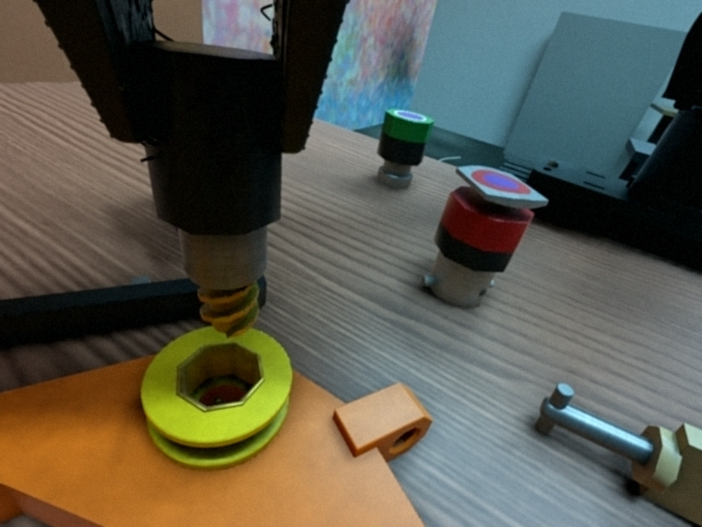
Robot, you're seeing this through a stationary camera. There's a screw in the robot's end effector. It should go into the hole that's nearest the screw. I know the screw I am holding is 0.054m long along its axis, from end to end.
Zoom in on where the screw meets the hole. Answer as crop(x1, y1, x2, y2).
crop(0, 80, 410, 490)
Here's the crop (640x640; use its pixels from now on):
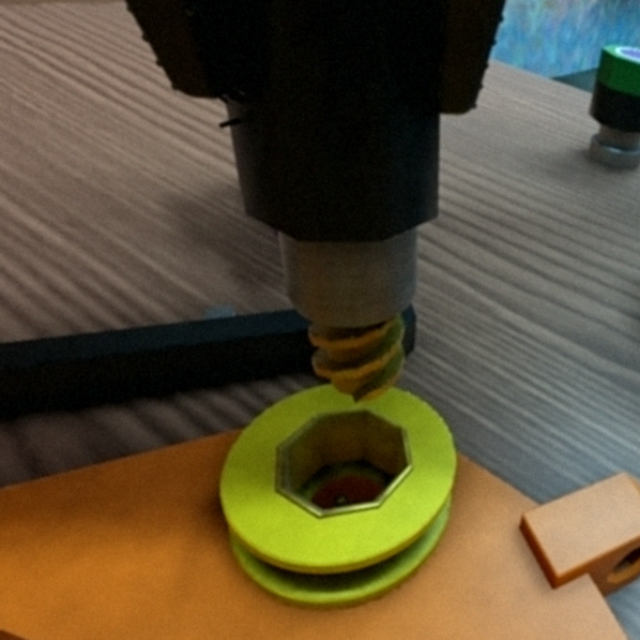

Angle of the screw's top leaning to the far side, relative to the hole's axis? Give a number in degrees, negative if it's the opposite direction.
3

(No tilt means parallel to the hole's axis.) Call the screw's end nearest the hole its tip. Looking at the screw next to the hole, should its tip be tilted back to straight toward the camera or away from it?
Its tip should be tilted back away from the camera.

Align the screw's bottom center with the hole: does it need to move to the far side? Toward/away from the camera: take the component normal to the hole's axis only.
No

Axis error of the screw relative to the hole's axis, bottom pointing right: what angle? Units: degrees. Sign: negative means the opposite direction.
3

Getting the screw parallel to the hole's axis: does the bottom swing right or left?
Left
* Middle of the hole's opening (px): x=345, y=456
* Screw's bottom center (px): x=360, y=377
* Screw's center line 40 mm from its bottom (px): x=341, y=96
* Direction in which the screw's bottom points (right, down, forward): [-0.12, 0.84, 0.53]
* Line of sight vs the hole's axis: 39 deg
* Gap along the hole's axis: 14.5 mm
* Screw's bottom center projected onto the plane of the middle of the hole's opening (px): x=361, y=444
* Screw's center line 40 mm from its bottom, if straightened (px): x=359, y=102
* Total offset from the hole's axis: 3.1 mm
